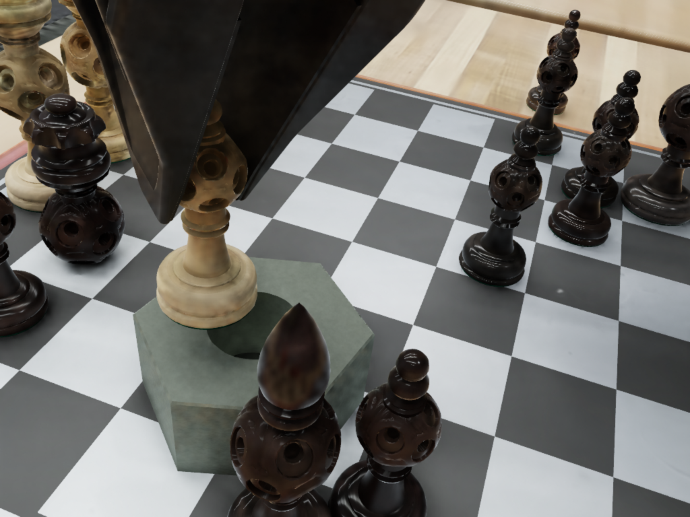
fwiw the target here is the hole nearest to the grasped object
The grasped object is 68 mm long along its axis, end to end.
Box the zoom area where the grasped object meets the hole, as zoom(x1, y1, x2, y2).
zoom(0, 30, 420, 450)
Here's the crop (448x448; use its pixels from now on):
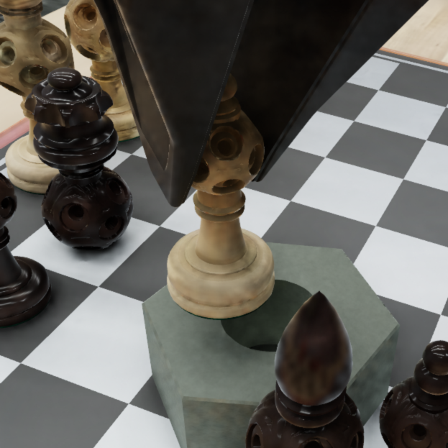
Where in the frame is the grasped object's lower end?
[222, 283]
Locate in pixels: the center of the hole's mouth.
[272, 313]
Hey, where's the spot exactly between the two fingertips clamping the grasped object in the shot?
[203, 174]
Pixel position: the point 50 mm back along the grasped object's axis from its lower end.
[216, 120]
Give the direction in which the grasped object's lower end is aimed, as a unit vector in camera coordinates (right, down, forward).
[-0.10, 0.77, 0.62]
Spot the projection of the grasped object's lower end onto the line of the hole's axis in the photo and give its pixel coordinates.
[272, 272]
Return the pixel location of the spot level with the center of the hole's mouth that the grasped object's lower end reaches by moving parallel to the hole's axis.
[224, 324]
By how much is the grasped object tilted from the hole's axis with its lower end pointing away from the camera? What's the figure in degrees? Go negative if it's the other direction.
0
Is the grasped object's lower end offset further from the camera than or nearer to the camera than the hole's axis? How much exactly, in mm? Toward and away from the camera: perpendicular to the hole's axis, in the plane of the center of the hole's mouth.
Nearer, 4 mm
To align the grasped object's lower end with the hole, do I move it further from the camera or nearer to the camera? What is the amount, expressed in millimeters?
Further, 4 mm
